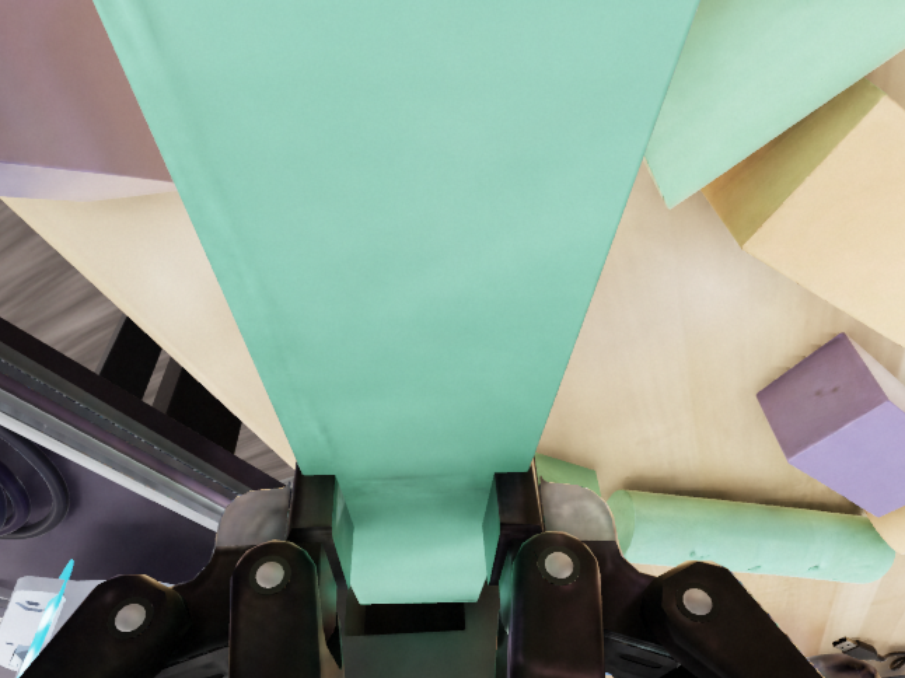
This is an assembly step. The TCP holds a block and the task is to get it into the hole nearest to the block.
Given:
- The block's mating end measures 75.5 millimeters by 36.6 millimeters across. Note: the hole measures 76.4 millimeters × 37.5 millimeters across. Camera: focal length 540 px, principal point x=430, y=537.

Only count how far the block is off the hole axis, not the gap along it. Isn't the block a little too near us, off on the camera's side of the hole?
No

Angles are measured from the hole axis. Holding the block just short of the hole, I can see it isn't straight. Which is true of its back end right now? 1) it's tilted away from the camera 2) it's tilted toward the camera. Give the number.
2

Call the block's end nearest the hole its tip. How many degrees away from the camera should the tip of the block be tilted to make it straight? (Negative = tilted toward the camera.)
-13°

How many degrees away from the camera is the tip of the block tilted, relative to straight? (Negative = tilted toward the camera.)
13°

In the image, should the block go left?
Yes

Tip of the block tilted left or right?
Left

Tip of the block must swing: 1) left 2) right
2

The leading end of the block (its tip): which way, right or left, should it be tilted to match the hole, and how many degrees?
Right, 4°
